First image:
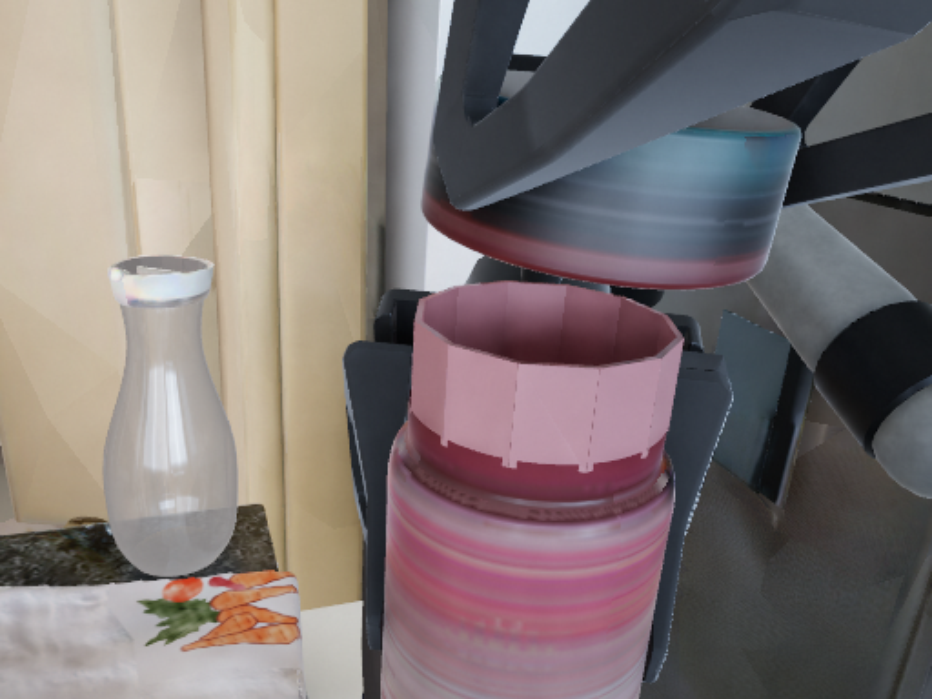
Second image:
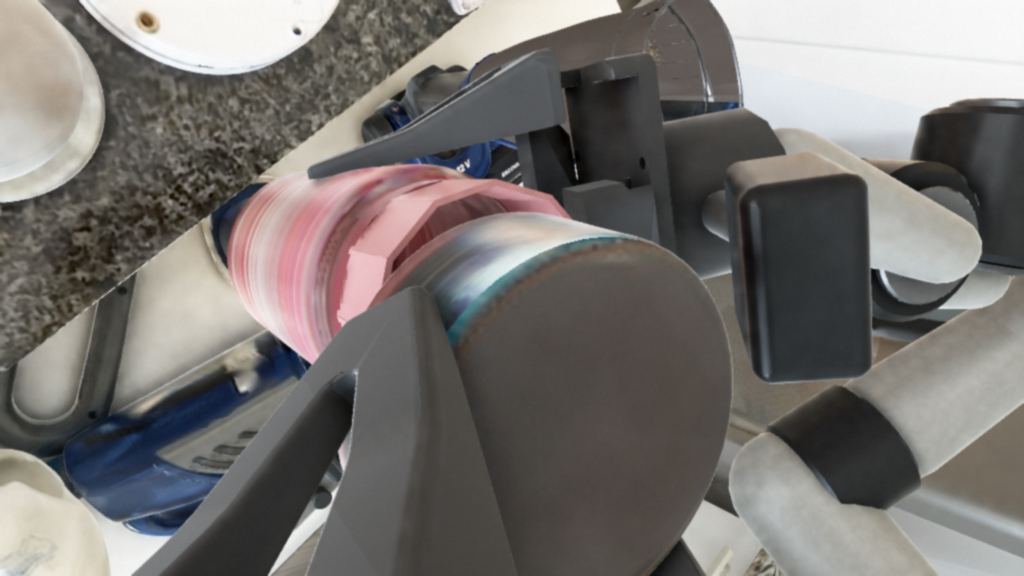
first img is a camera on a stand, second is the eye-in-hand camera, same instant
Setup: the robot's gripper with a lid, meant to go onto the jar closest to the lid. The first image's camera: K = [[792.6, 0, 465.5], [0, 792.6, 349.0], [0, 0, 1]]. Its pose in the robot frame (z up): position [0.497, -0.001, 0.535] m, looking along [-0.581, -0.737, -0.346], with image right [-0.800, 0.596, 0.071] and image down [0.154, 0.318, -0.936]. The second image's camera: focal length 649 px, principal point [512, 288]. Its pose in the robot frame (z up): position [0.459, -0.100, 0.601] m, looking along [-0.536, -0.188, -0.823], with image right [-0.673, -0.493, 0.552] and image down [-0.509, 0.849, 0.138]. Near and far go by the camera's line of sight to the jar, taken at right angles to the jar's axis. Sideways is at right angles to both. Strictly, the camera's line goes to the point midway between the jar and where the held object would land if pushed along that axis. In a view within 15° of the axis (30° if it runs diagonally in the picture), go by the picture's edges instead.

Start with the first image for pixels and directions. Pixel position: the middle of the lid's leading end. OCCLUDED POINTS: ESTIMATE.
[588, 232]

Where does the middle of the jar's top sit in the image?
[545, 316]

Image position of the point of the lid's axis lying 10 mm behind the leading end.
[598, 180]

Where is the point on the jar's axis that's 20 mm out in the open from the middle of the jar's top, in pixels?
[555, 226]

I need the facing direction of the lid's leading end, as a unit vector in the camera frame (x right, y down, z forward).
[-0.13, 0.90, 0.41]

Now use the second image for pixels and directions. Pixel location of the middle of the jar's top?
[500, 313]

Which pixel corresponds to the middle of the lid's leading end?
[506, 387]

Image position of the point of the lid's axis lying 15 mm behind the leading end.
[552, 419]

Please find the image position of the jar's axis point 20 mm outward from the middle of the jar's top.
[555, 331]

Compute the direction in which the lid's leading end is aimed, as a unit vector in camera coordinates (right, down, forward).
[-0.50, -0.22, 0.84]

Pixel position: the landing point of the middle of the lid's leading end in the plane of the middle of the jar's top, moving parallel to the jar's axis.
[449, 360]

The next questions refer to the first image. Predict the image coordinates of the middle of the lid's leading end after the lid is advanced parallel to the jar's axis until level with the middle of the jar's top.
[574, 340]

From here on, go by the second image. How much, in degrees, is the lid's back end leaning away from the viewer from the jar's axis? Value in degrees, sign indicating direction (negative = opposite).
-1

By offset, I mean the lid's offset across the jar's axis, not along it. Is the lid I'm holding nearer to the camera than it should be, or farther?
It's nearer than it should be.

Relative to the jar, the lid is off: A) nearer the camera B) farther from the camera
A

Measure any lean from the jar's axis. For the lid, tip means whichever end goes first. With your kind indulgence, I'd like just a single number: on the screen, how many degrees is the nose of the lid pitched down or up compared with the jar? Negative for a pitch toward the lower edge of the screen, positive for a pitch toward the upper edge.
+5°

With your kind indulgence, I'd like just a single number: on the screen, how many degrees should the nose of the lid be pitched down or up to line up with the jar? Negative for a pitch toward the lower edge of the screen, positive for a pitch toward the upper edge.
-5°

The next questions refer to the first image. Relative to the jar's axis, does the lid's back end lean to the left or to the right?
right

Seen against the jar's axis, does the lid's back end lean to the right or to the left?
right
